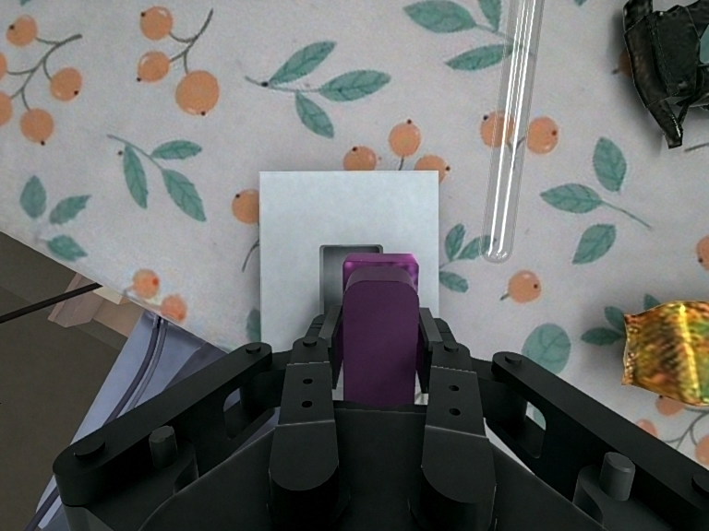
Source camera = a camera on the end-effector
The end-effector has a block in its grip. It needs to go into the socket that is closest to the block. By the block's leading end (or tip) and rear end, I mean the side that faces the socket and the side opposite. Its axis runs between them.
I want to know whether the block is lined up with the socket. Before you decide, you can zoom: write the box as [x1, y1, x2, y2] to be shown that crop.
[270, 220, 480, 430]
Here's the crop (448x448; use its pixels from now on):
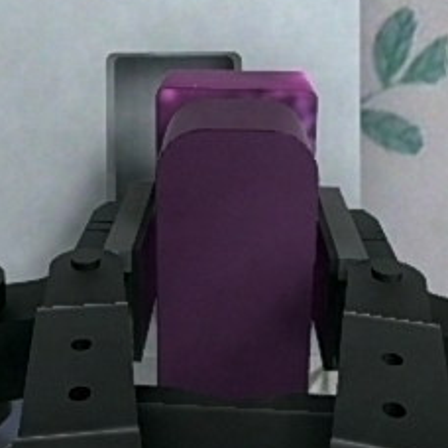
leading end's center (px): (232, 202)
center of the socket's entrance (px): (174, 181)
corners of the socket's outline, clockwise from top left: (105, 52), (241, 51), (243, 309), (107, 310)
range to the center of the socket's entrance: 17.9 cm
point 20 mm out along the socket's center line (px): (174, 193)
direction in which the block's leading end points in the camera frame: [0.07, -0.24, 0.97]
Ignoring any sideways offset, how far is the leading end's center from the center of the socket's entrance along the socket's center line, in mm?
Can't tell exactly from nearly end-on: probably 1 to 20 mm. A look from the side would settle it.
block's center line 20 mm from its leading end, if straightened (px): (240, 218)
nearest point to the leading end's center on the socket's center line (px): (174, 189)
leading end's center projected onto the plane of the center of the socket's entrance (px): (228, 192)
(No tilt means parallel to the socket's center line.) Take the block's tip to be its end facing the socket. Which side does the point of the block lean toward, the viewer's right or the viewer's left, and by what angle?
The viewer's right, 4°
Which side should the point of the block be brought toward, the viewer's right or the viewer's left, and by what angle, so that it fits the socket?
The viewer's left, 4°
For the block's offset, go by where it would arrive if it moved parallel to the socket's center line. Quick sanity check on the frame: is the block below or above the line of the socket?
Below
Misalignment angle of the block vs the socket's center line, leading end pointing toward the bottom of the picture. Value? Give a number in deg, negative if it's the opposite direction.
-13
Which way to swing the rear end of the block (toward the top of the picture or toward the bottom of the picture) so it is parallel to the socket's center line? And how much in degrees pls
13 deg up
